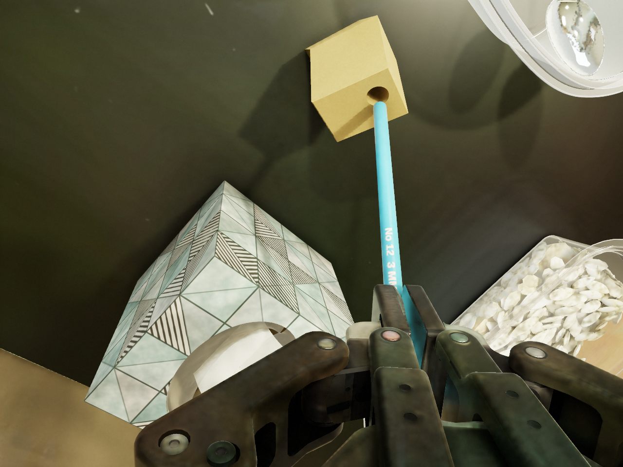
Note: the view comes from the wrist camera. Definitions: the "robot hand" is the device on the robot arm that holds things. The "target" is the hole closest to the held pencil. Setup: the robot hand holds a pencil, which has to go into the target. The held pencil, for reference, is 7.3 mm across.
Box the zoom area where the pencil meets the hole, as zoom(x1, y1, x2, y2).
zoom(320, 60, 420, 160)
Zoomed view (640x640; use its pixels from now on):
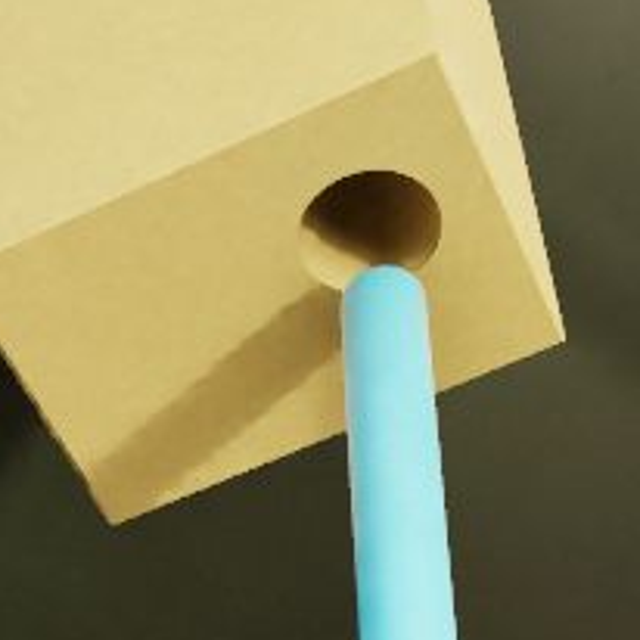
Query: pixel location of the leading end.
(382, 295)
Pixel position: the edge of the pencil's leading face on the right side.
(424, 288)
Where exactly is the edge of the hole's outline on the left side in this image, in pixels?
(297, 248)
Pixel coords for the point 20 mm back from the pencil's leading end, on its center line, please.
(393, 447)
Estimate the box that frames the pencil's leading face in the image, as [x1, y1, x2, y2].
[339, 260, 425, 330]
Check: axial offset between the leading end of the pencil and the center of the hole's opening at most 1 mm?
no
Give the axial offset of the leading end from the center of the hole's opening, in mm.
3.3
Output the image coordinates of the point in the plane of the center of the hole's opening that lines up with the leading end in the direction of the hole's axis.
(378, 272)
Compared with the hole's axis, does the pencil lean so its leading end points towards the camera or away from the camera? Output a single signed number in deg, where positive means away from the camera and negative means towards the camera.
1.0
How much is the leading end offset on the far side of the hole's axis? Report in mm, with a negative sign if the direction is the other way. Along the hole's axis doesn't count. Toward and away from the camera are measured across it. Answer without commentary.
4.2
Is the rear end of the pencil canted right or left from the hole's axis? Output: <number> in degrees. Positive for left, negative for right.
3.3
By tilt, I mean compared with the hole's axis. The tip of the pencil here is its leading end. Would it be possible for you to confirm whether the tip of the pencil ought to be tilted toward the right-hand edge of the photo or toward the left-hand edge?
It ought to be tilted toward the left-hand edge.
